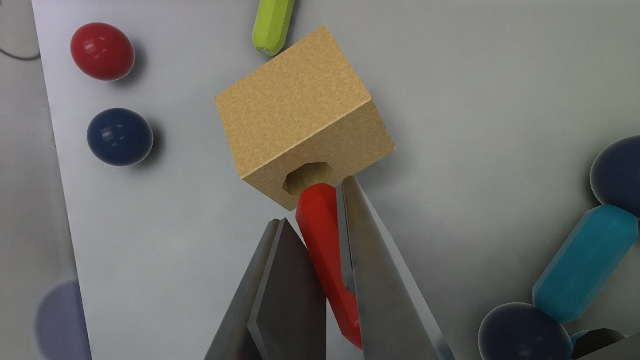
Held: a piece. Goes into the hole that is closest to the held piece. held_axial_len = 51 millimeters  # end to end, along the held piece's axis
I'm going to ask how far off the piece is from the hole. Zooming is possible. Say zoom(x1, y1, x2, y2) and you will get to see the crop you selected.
zoom(210, 120, 370, 280)
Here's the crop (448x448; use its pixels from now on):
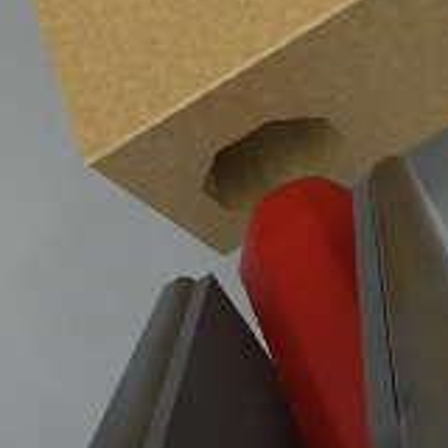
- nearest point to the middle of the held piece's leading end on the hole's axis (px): [296, 216]
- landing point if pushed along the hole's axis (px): [269, 149]
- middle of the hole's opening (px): [274, 165]
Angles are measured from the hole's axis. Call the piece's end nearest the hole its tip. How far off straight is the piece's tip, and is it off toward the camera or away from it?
4°, toward the camera
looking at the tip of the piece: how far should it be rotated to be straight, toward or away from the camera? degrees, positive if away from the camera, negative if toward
+4°
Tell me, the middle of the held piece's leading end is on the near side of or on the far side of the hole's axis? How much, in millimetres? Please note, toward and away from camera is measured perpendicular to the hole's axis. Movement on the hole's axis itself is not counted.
near side, 3.9 mm
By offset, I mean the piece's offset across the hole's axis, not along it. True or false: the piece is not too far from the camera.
True
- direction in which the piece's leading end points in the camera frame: [-0.37, -0.80, 0.46]
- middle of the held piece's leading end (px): [292, 201]
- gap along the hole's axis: 8.1 mm
